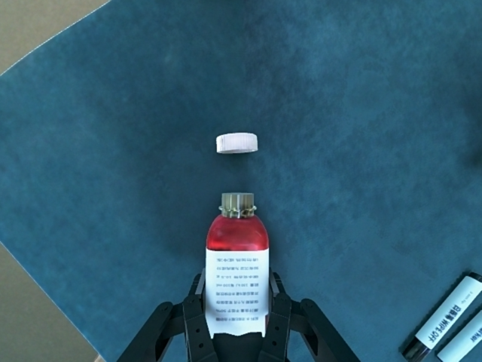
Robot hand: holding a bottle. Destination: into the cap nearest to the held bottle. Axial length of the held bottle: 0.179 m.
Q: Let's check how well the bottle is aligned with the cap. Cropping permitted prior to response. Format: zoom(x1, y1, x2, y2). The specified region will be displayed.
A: zoom(150, 110, 350, 310)
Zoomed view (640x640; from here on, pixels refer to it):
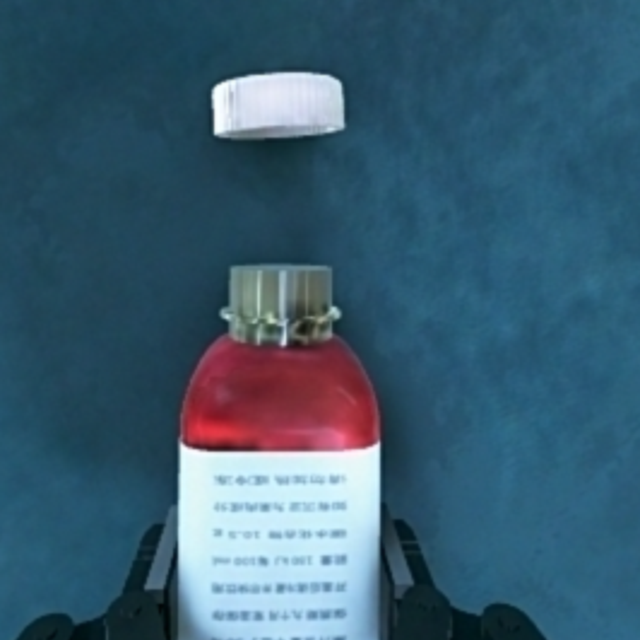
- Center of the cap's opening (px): (280, 132)
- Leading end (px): (280, 267)
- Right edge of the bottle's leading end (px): (331, 267)
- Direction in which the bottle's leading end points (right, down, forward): [0.01, -1.00, 0.02]
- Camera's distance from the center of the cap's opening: 15.9 cm
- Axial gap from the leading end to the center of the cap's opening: 43 mm
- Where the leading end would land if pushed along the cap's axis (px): (272, 134)

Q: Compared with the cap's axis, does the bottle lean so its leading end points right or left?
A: Right

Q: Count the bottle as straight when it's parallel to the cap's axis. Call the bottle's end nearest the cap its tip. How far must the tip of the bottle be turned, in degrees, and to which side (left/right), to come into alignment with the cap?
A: 3.9 degrees, left

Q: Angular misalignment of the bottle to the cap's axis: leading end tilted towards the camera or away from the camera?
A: Away

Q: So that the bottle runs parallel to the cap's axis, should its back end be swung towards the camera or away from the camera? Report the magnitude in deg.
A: Away, 6.6 degrees
